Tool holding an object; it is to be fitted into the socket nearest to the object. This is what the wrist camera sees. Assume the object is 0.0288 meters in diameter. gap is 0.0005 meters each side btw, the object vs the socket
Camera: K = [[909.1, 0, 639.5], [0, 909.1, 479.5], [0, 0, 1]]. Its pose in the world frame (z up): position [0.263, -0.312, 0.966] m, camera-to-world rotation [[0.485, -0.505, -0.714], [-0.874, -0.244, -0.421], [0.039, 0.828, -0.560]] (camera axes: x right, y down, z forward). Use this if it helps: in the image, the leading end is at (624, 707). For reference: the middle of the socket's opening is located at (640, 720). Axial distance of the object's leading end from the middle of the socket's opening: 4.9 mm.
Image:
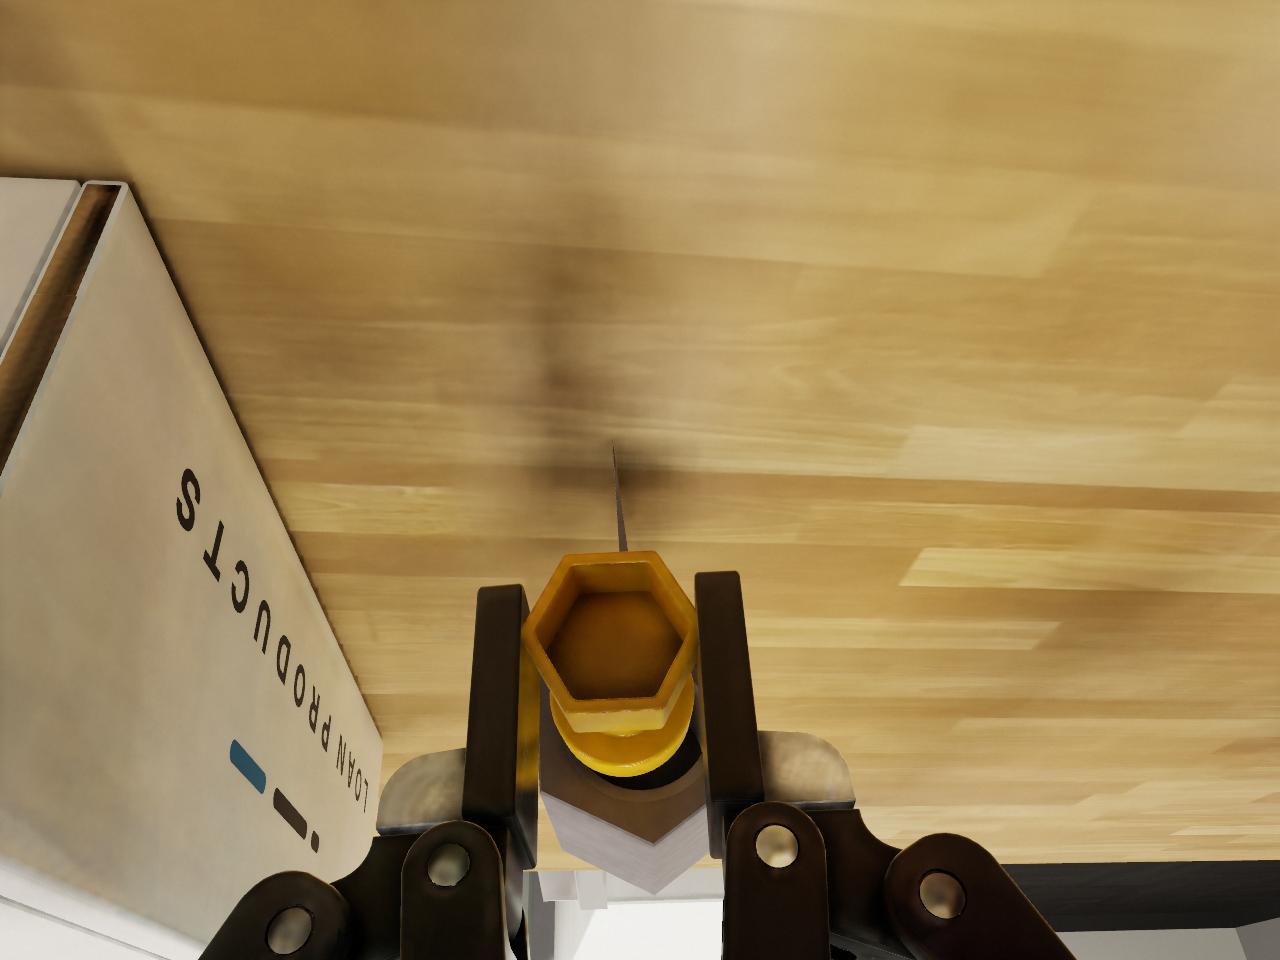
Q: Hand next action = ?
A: Tilt the object's back end 10 degrees further from the camera, pivoting on its leading end. Move the object 3 mm to the right and 1 mm nearer to the camera. Then push it straight in.
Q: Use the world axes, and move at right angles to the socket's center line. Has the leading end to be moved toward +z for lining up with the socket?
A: Yes
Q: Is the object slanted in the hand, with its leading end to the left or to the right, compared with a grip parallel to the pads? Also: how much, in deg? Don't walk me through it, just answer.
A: Left, 2 degrees
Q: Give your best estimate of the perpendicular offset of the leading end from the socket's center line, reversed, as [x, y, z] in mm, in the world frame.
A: [1.7, -3.0, 1.4]
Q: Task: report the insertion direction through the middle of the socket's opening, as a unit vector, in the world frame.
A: [-0.87, -0.50, 0.00]
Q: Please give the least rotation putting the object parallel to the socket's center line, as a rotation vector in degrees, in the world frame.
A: [-5, 8, 0]
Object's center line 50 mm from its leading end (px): (616, 652)
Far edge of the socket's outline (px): (636, 656)
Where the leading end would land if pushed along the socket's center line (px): (624, 715)
